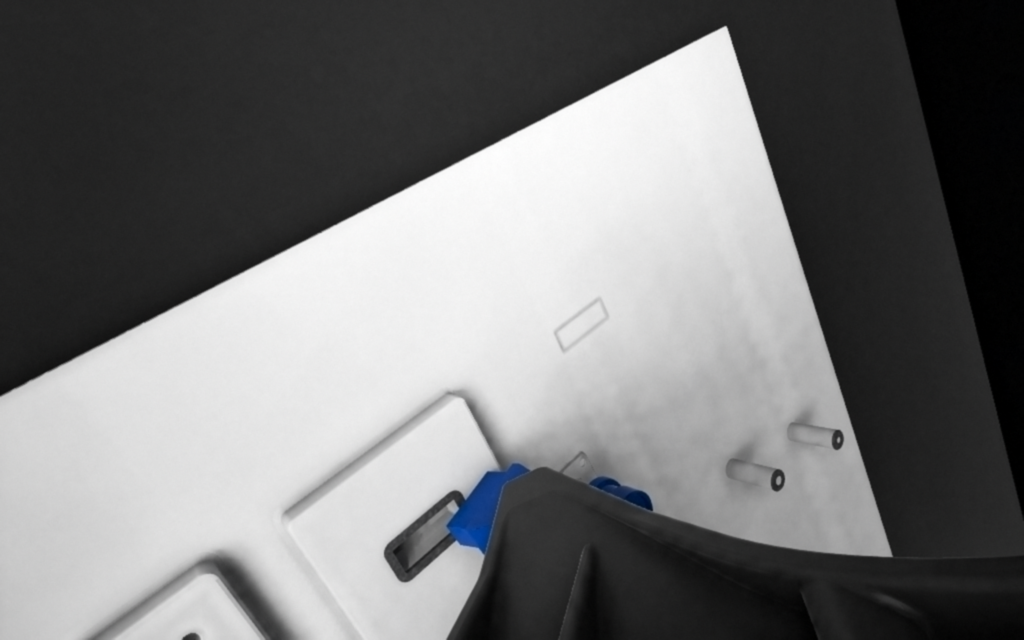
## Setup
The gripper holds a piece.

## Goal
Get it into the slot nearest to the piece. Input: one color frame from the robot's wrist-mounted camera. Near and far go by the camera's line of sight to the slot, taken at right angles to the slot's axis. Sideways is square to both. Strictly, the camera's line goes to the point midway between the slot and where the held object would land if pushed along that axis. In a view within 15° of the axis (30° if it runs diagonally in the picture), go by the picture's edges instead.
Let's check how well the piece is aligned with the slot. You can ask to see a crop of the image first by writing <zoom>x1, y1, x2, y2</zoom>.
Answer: <zoom>310, 380, 570, 640</zoom>
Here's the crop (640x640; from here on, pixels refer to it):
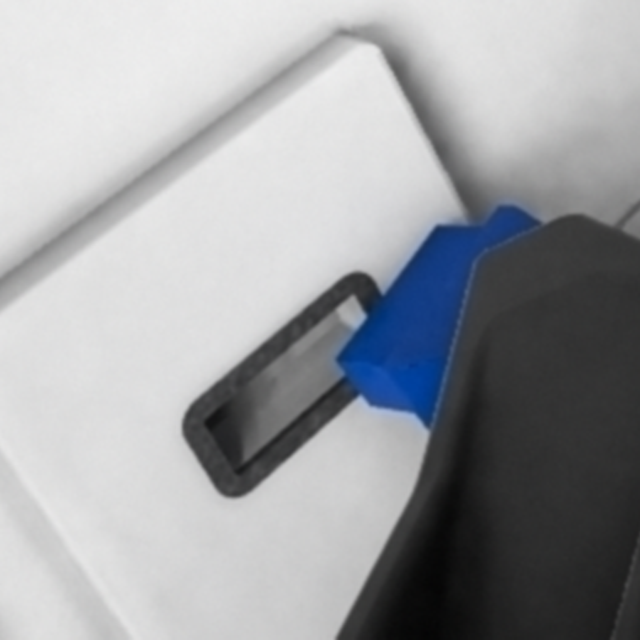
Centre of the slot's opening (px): (298,382)
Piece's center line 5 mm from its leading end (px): (437,315)
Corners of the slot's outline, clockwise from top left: (201,420), (356,290), (388,346), (237,478)
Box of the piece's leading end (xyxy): [334, 224, 469, 407]
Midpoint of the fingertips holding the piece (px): (566,269)
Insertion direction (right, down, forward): [-0.55, -0.02, 0.83]
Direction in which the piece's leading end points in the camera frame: [-0.69, 0.16, 0.71]
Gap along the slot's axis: 2.9 mm
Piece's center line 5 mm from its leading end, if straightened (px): (430,326)
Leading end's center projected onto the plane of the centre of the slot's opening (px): (390,305)
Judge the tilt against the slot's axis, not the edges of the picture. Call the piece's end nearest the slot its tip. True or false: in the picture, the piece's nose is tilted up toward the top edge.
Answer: False
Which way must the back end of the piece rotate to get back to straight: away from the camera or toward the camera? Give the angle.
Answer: Toward the camera, 2.5°
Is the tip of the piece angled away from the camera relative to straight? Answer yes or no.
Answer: no
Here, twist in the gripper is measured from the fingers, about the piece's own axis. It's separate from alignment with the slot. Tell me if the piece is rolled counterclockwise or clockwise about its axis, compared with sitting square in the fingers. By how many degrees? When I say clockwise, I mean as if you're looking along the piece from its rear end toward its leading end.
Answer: Clockwise, 9.4°
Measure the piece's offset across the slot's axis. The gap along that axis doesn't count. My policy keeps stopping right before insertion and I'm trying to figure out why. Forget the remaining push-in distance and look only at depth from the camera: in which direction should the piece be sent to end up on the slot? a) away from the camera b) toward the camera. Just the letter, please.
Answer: b
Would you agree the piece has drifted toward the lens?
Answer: No
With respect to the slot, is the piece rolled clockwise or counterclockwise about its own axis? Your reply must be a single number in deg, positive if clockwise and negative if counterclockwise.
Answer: -5.3
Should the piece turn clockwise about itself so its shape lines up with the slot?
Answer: Yes
